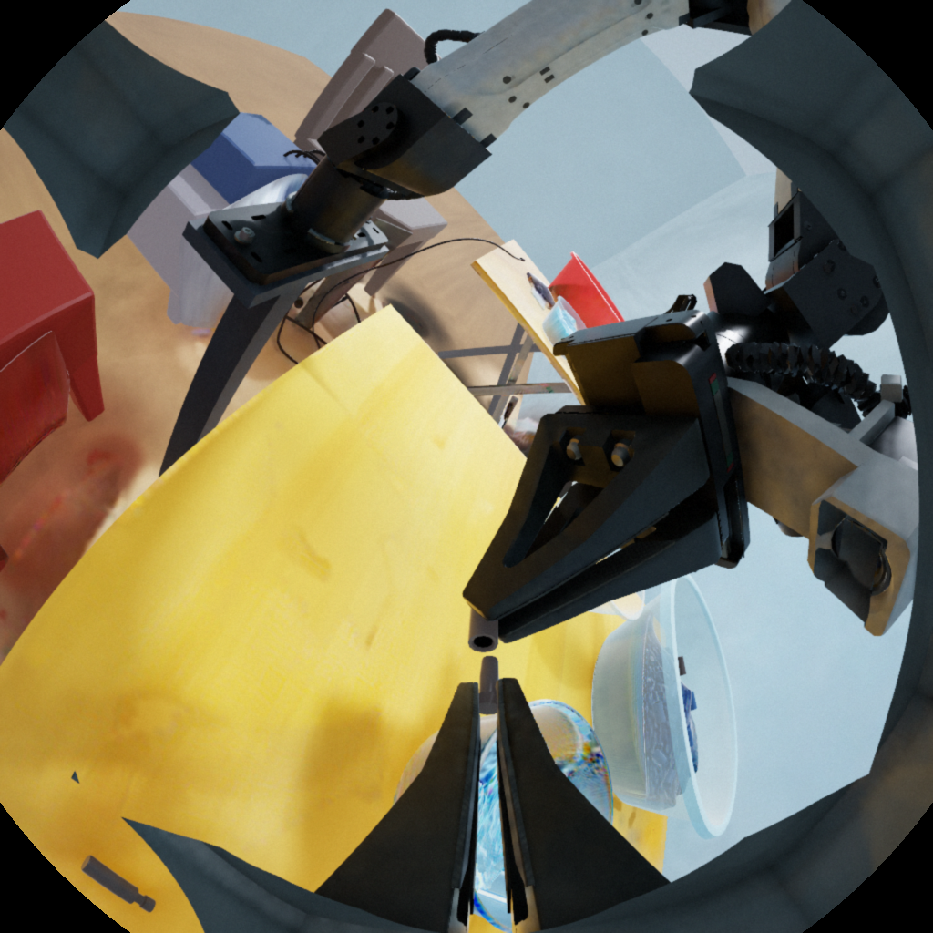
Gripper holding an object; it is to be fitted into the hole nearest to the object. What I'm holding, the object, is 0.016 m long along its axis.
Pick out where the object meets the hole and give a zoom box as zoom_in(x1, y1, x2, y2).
zoom_in(440, 620, 550, 730)
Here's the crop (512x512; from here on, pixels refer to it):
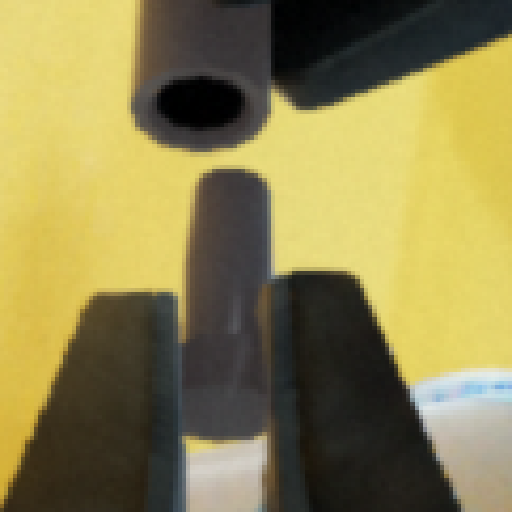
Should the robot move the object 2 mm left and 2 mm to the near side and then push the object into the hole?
Yes. It's already straight, so go ahead.
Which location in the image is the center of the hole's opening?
[200, 110]
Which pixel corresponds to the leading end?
[231, 190]
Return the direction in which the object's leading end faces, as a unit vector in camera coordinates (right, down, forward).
[0.07, -0.42, 0.90]
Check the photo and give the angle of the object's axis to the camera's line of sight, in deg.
53
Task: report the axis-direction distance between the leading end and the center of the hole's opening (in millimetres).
5
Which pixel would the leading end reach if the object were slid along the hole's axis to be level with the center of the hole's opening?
[234, 133]
